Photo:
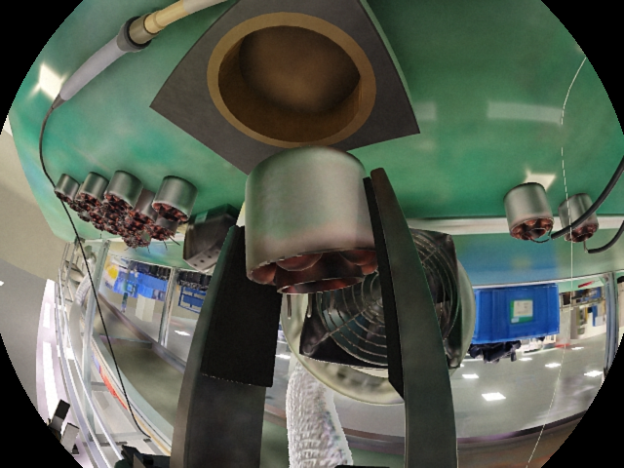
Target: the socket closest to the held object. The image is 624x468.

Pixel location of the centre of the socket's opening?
[287, 93]

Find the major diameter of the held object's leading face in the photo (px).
122

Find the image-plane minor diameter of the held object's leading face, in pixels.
69

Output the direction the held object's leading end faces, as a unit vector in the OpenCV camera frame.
[-0.13, -0.92, 0.37]

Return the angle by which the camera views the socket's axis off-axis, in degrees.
36

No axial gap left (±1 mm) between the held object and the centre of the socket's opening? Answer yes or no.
no

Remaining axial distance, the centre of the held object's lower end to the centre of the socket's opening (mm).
20 mm

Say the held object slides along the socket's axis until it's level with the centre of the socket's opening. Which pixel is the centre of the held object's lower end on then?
[313, 148]

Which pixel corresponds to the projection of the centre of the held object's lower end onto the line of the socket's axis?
[272, 132]

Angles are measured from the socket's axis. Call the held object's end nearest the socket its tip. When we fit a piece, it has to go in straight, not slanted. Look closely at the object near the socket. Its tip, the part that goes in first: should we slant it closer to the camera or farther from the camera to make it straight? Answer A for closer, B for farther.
A

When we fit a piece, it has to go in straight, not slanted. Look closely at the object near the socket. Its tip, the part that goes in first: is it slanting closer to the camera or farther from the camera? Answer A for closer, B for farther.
B

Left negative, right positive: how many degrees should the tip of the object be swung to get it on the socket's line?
15°

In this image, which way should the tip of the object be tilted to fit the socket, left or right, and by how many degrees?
Right, 15 degrees

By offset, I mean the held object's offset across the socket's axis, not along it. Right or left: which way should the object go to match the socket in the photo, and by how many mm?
Left, 15 mm

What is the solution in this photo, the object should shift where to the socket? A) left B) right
A

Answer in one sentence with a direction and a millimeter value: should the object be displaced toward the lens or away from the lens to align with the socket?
It should be displaced 25 mm toward the lens.

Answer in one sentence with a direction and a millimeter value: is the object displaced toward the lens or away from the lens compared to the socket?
It is displaced 25 mm away from the lens.
